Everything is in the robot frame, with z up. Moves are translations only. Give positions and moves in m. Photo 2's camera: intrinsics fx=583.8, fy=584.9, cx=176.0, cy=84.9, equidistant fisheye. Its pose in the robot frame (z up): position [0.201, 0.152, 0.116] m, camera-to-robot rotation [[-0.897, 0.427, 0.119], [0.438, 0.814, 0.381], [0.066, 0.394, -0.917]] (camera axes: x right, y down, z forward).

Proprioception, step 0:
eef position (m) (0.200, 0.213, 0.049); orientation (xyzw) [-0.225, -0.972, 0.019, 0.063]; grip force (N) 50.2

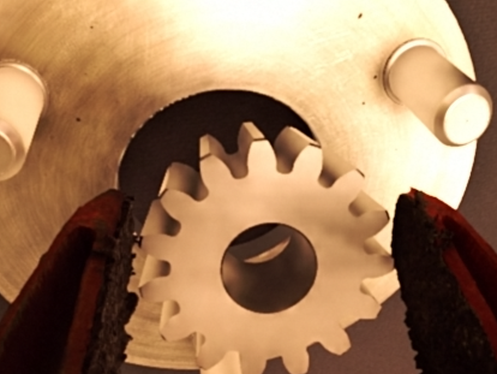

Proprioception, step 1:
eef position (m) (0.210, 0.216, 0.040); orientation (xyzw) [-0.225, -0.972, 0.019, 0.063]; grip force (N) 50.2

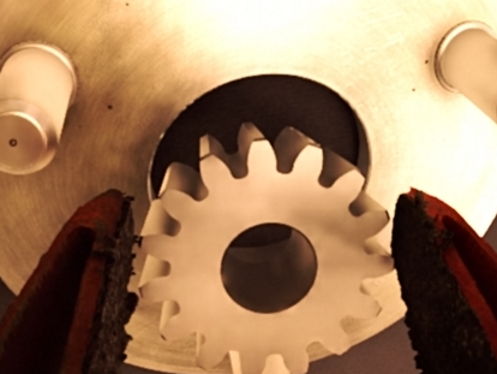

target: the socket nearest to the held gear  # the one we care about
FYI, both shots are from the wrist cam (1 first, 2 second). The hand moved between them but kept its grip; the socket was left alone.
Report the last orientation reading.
[-0.225, -0.972, 0.019, 0.063]
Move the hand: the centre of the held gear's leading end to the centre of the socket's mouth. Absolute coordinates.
(0.205, 0.217, 0.025)
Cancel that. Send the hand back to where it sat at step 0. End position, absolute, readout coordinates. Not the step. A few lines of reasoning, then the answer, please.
Now at (0.210, 0.216, 0.040)
Move by (-0.010, -0.003, 0.009)
x: 0.210 - 0.010 = 0.200
y: 0.216 - 0.003 = 0.213
z: 0.040 + 0.009 = 0.049
Answer: (0.200, 0.213, 0.049)
